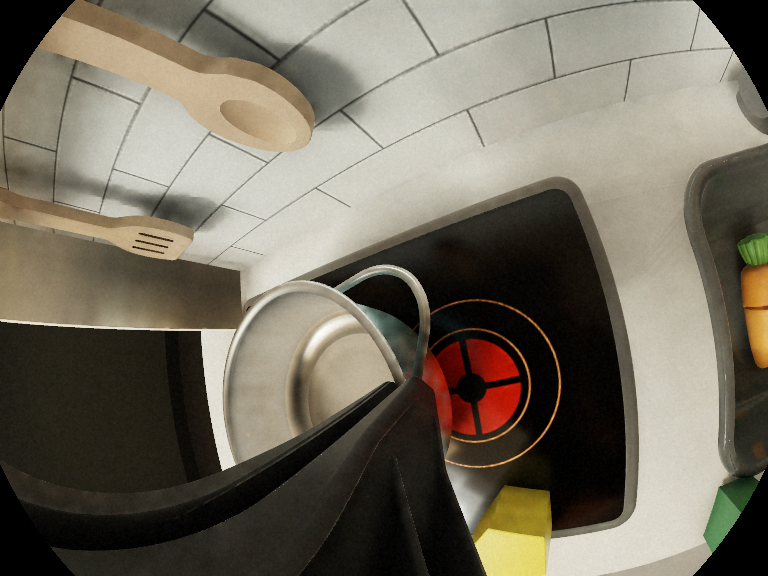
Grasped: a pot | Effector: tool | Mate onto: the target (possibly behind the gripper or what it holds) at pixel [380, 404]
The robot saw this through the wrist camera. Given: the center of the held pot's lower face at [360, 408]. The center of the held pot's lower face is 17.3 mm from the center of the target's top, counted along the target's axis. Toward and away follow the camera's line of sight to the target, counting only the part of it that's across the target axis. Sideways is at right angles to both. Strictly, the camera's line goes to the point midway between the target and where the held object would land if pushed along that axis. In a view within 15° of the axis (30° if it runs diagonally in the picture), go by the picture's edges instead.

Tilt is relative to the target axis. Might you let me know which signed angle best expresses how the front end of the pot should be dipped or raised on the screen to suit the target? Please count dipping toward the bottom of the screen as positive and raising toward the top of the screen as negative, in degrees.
-4°
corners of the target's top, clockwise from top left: [245, 307], [564, 183], [623, 518], [277, 498]
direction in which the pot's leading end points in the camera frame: [0.54, 0.18, 0.82]
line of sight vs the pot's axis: 39°
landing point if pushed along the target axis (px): [377, 402]
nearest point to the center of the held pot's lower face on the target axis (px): [363, 410]
